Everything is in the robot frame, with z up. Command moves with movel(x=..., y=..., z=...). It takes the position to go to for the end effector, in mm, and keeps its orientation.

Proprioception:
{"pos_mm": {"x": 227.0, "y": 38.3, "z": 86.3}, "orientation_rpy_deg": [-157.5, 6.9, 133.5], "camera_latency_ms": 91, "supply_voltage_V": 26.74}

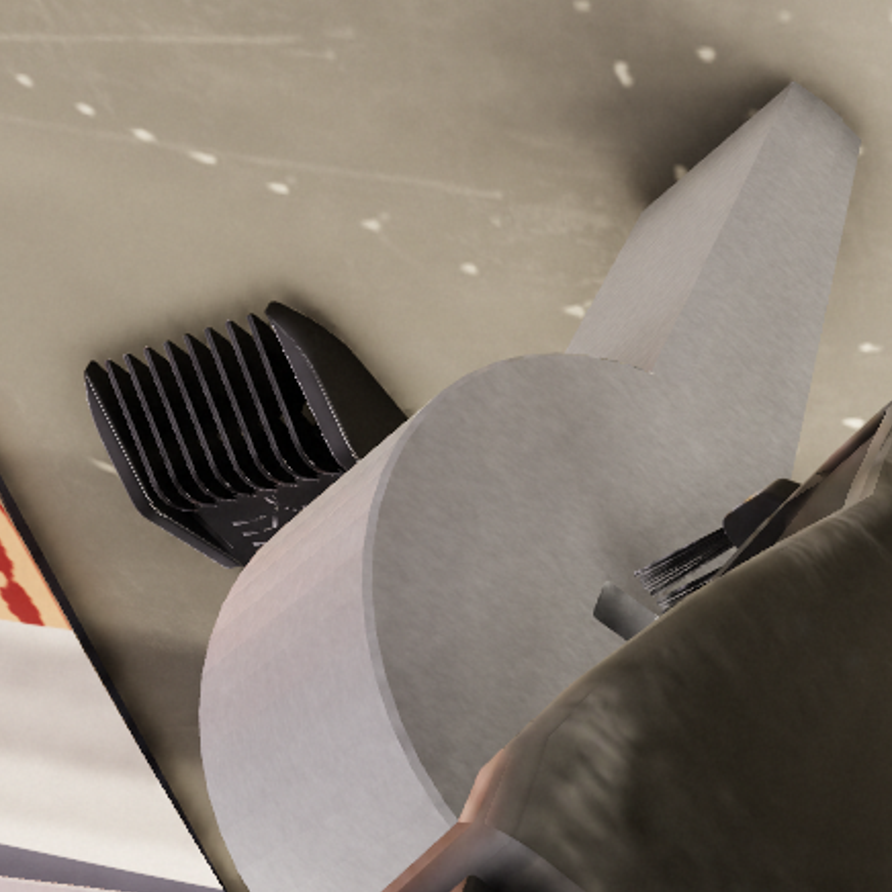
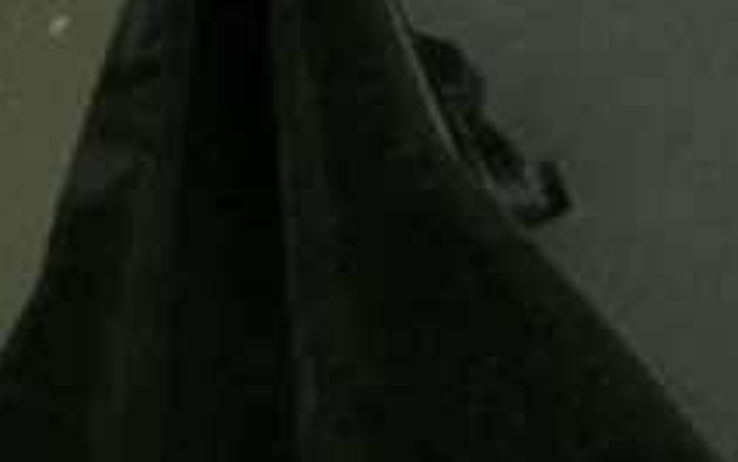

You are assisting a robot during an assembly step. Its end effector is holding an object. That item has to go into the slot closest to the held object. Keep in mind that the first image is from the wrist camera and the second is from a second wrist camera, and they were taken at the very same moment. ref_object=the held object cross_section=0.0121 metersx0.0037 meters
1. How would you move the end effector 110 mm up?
movel(x=227.0, y=38.3, z=196.3)
